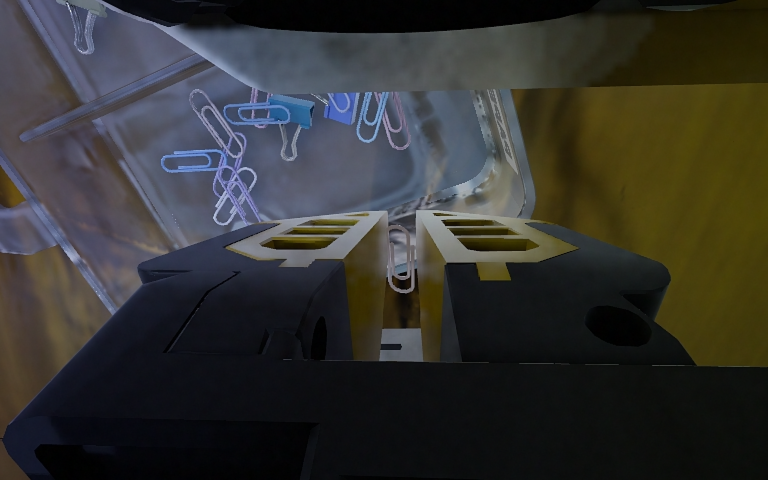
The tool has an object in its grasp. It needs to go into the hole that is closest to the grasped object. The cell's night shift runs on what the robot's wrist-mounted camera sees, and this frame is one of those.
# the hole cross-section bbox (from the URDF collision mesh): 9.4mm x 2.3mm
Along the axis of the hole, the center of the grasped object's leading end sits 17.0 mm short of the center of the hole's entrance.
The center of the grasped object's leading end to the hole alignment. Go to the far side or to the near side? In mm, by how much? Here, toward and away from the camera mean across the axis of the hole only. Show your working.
Leading end at (401, 292), hole at (387, 346)
Gap along the axis ≈ 17.0 mm
Pushed straight in, it lands at (406, 323)
Its miss has a component of 19.2 px to the far side
Scale that way ≈ 2.61 px/mm
Offset = 19.2 / 2.61 = 7.4 mm
=> near side, 7.4 mm
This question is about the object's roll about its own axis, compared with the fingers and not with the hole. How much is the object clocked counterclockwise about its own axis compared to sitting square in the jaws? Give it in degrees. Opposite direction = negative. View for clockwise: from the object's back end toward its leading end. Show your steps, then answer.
Across its leading end, its midline runs from (392, 290) to (411, 294)
Square in the fingers, that would run from (392, 292) to (411, 292)
So it's rolled about 14° clockwise
=> -14
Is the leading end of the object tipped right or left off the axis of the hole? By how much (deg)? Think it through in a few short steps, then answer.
Leading end at (401, 292)
20 mm back along its center line: (400, 248)
If it were straight, that would be at (394, 247)
The difference has a component of 5.2 px right
At about 3.66 px/mm, that's 5.2 / 3.66 = 1.4 mm
Its back end leans asin(1.4 / 20) = 4° that way, so its leading end points left
=> left, 4°
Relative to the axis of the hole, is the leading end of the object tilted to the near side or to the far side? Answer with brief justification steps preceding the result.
Leading end at (401, 292)
20 mm back along its center line: (400, 248)
If it were straight, that would be at (394, 247)
The difference has a component of 2.3 px to the near side
At about 2.62 px/mm, that's 2.3 / 2.62 = 0.9 mm
Its back end leans asin(0.9 / 20) = 3° that way, so its leading end points to the far side
=> far side
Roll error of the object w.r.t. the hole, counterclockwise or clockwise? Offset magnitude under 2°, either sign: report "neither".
clockwise
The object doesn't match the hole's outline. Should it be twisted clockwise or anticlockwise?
anticlockwise
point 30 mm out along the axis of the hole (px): (374, 289)
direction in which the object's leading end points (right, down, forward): [0.05, 0.69, 0.72]
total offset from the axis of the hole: 10.6 mm
